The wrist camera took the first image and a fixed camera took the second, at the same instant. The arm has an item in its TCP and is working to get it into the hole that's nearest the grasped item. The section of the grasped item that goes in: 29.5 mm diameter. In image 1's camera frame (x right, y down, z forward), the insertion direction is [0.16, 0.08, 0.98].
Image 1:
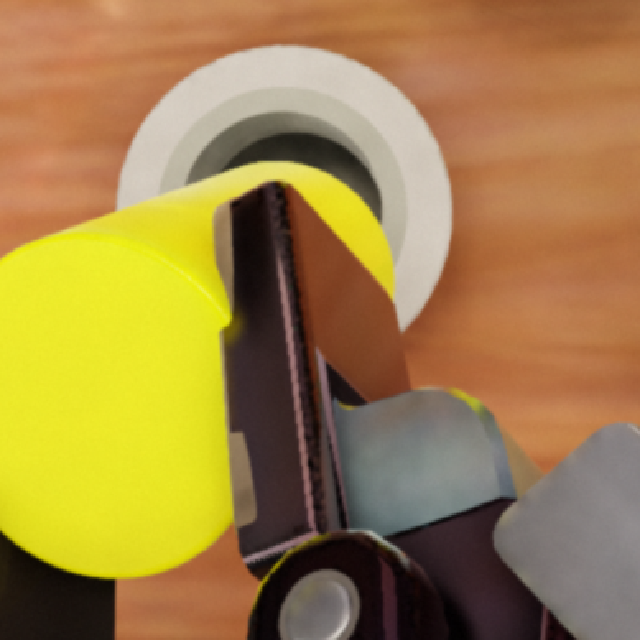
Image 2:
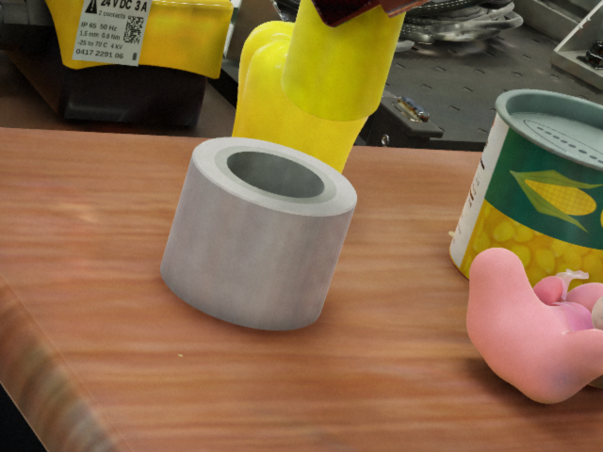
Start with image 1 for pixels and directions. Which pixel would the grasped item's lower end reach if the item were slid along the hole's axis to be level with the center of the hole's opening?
(298, 281)
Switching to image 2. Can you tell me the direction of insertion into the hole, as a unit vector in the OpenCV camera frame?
[-0.28, 0.88, 0.39]
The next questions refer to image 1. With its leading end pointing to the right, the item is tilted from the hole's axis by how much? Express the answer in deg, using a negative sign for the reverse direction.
+10
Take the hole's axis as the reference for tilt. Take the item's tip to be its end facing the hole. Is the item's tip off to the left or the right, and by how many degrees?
The right, 10°
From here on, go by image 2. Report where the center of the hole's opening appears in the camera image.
(275, 174)
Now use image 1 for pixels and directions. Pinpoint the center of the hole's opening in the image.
(280, 211)
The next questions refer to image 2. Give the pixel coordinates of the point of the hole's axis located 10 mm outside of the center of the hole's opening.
(284, 144)
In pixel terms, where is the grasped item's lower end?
(330, 91)
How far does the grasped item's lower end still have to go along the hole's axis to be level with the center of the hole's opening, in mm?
32.5 mm
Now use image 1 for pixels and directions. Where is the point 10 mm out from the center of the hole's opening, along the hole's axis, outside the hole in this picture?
(273, 206)
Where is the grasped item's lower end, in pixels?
(278, 277)
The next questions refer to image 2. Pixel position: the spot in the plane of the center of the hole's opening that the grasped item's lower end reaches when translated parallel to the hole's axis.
(299, 190)
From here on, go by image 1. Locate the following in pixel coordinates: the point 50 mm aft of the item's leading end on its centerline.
(127, 381)
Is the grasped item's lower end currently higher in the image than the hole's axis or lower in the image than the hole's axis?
Lower
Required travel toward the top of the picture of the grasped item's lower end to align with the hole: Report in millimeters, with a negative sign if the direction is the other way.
+10.5
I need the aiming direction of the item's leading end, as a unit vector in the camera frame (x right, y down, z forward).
[0.33, -0.12, 0.94]
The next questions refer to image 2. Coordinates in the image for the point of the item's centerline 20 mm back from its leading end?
(345, 34)
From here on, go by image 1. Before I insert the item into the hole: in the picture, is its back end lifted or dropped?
Dropped
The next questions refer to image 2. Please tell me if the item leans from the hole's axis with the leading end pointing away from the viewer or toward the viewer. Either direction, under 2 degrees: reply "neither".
Away
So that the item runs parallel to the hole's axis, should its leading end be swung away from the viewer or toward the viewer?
Toward
